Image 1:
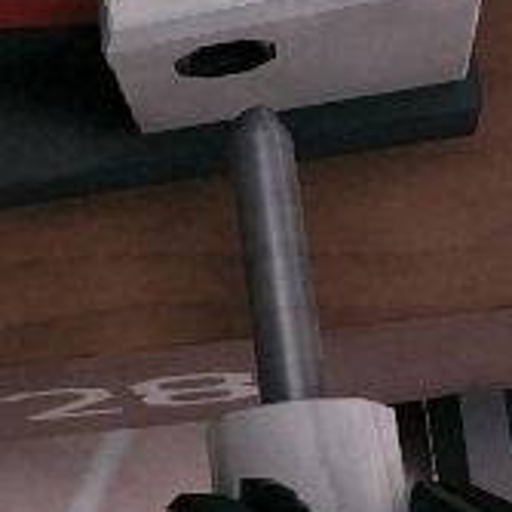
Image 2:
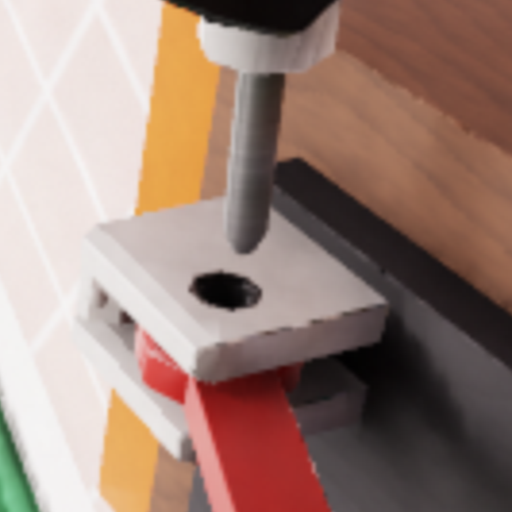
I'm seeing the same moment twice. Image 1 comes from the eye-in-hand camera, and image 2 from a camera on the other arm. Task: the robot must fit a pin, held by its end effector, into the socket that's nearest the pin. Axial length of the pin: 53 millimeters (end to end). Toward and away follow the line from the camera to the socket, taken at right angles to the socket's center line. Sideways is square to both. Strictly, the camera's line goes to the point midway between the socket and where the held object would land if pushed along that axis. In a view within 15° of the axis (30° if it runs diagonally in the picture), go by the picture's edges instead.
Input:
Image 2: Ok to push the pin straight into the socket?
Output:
Not yet. Swing the pin's tail end 4 degrees right, pivoting on its leading end. Shift the pin 1 mm left and 3 mm towards the camera. Then push it straight in.
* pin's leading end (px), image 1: [255, 110]
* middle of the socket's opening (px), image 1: [224, 58]
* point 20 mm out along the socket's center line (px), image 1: [252, 294]
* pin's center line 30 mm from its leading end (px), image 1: [303, 465]
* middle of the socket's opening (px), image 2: [225, 291]
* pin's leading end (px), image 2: [242, 250]
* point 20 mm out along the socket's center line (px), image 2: [253, 140]
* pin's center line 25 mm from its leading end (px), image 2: [263, 56]
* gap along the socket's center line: 4 mm
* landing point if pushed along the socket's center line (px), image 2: [237, 278]
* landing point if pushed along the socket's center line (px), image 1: [249, 65]
